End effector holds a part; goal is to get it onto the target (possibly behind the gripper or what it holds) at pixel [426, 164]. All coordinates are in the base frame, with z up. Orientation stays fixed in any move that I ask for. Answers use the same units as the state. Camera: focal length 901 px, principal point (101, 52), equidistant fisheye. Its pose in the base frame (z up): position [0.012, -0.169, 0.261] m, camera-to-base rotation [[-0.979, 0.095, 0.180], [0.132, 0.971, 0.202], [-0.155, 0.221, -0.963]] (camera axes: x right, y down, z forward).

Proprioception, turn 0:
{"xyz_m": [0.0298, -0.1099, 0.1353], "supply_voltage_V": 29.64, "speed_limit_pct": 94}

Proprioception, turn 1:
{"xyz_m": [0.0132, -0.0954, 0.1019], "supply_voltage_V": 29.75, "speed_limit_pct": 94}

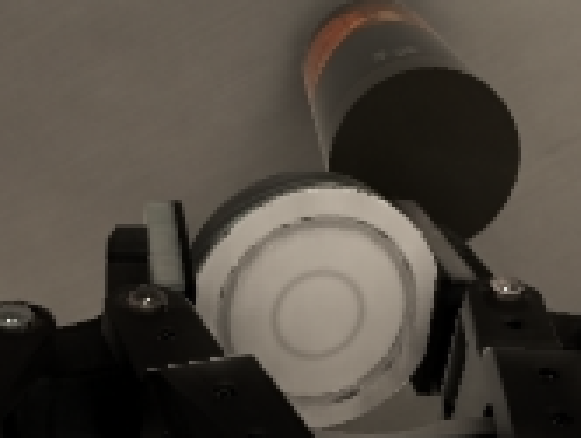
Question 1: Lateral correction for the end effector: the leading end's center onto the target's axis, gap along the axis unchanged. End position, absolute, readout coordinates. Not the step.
[-0.0148, -0.1016, 0.1019]
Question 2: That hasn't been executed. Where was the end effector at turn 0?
[0.0298, -0.1099, 0.1353]
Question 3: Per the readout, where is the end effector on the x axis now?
0.0132
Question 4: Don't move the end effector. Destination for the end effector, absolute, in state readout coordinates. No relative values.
[0.0132, -0.0954, 0.1019]
